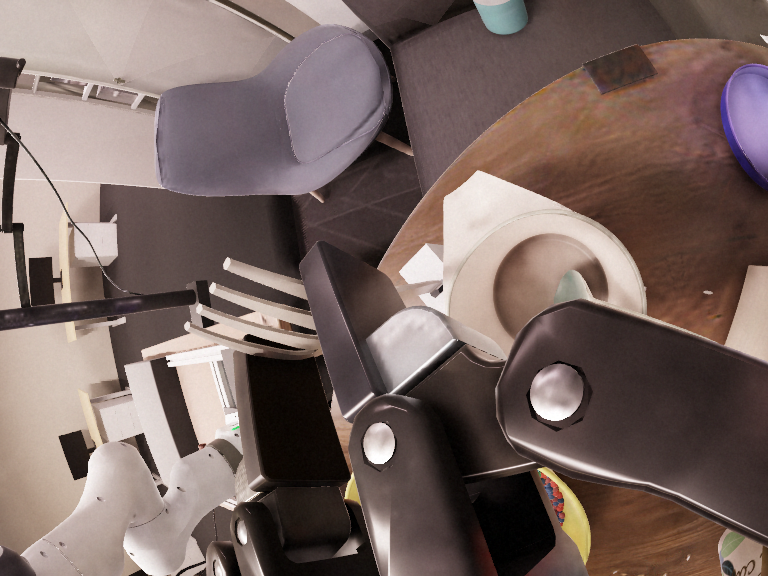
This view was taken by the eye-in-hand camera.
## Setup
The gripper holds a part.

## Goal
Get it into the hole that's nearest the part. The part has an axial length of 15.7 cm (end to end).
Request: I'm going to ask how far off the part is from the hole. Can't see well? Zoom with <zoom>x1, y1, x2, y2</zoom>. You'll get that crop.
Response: <zoom>370, 230, 470, 330</zoom>
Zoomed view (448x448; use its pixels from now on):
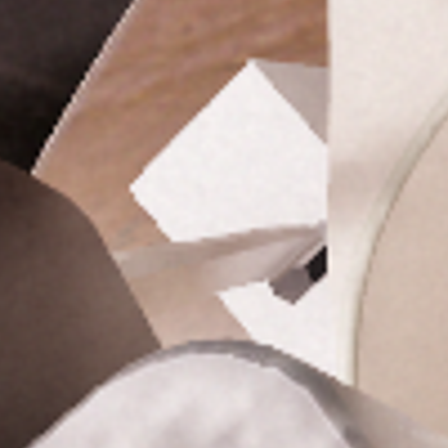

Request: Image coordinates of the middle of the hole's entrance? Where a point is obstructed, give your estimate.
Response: [306, 263]

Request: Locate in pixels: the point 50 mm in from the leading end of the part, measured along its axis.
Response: [182, 283]

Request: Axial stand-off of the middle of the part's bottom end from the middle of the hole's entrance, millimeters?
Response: 3.1 mm

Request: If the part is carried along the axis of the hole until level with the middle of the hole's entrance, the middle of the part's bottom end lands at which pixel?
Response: [301, 250]

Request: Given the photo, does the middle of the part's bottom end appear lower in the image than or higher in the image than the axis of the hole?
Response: Higher

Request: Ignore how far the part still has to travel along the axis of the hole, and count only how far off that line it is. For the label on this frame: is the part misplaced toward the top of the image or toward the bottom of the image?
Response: Top

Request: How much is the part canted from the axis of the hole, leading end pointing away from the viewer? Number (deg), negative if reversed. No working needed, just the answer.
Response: 7.6

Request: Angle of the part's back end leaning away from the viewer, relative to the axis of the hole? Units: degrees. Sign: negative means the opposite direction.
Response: -7.6
